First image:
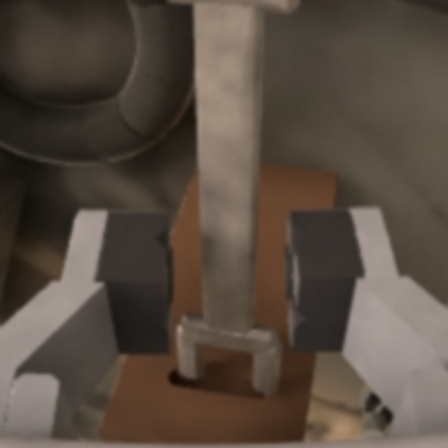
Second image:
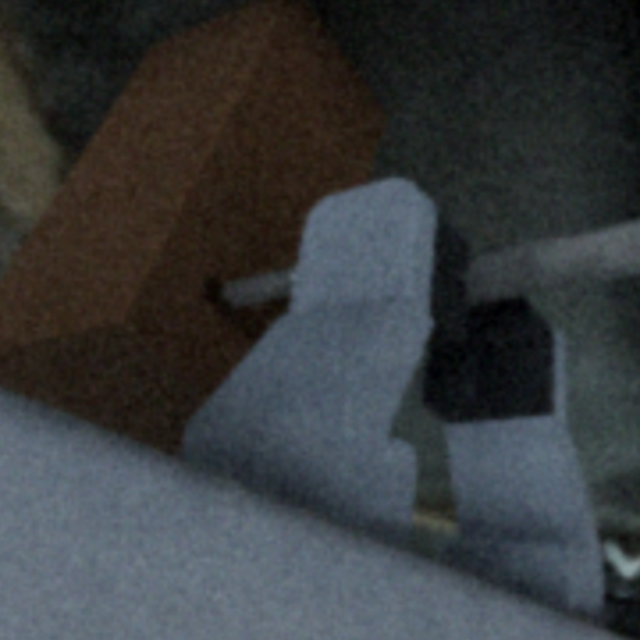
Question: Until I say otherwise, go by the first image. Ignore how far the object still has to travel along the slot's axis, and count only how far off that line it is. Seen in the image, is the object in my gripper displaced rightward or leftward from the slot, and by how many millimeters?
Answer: Rightward, 2.0 mm
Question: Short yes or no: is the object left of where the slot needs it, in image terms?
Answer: No
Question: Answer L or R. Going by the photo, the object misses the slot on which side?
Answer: R
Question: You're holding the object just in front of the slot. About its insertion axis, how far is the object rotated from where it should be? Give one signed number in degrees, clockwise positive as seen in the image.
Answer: +2.5°
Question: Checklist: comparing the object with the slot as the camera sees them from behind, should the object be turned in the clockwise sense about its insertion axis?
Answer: No
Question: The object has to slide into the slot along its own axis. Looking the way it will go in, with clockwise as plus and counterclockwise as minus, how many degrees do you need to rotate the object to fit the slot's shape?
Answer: -2.5°
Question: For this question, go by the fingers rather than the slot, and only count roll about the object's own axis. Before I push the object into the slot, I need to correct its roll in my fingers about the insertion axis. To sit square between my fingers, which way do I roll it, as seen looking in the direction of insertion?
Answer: Counterclockwise
